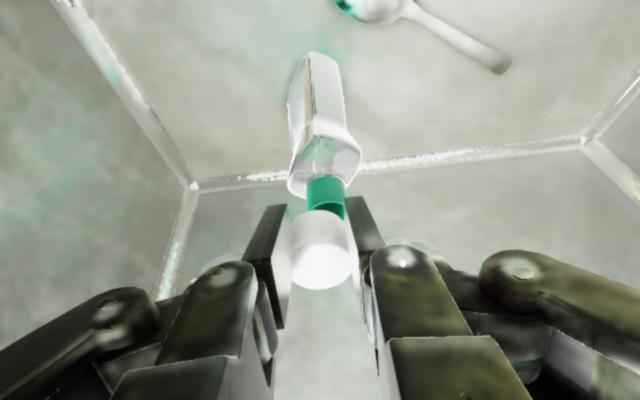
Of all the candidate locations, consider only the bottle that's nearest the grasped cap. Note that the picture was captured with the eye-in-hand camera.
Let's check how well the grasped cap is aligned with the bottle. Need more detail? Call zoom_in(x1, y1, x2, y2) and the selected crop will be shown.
zoom_in(220, 120, 430, 330)
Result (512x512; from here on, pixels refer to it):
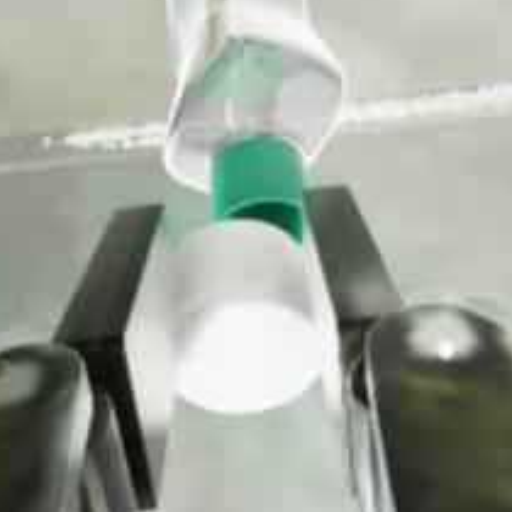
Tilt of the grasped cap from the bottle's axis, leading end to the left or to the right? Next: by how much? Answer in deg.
left, 2°
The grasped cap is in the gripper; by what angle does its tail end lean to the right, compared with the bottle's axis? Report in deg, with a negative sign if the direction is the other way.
2
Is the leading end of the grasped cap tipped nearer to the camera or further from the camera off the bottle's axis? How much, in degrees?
further, 17°
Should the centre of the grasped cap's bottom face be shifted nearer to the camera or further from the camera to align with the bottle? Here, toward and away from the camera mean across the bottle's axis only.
further
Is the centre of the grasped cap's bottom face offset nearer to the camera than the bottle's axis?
yes
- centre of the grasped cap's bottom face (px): (236, 276)
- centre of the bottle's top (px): (264, 230)
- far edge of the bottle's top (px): (267, 258)
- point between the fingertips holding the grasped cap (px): (237, 268)
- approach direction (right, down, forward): [-0.09, -0.78, 0.62]
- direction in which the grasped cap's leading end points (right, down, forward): [-0.09, -0.56, 0.82]
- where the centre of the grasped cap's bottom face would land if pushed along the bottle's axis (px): (228, 192)
